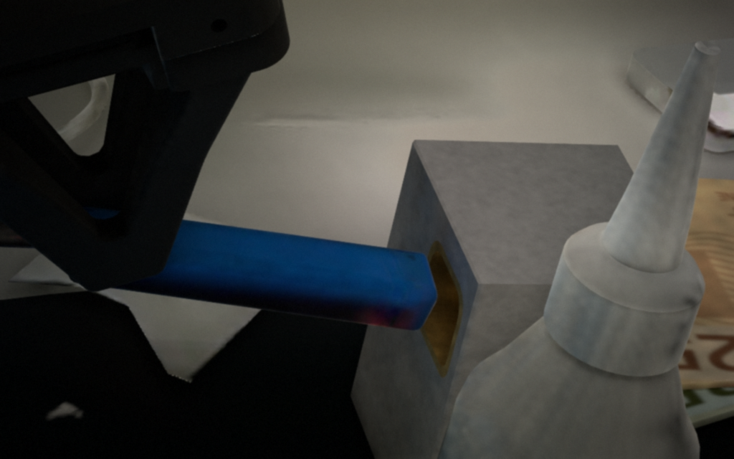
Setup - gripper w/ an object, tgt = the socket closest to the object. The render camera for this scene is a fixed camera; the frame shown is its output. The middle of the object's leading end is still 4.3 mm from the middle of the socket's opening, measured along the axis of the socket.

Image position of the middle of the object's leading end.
[426, 292]
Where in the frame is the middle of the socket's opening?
[439, 307]
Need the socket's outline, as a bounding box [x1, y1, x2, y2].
[419, 251, 459, 365]
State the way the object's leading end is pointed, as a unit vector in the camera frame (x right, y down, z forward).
[0.90, 0.13, 0.42]
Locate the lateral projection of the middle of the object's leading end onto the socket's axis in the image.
[418, 306]
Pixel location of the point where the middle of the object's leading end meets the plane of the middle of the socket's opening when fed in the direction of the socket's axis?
[447, 292]
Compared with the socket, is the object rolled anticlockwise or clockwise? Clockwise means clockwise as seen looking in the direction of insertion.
Clockwise
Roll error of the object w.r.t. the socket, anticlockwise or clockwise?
Clockwise
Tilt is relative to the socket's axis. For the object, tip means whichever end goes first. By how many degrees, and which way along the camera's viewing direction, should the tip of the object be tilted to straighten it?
6.8° toward the camera
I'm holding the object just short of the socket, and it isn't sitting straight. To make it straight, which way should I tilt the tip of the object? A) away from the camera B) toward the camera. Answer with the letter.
B
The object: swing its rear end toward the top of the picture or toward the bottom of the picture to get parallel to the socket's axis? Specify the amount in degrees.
Down, 6.6°
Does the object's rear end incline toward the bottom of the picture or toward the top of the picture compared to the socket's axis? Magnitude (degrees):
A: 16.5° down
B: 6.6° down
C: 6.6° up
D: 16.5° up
C
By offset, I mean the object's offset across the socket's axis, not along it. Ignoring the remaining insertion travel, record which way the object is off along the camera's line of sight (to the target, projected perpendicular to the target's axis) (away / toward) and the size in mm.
Toward, 4.5 mm
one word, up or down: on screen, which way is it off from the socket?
up
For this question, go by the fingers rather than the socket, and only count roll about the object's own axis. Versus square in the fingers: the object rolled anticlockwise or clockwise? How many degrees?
Anticlockwise, 0.6°
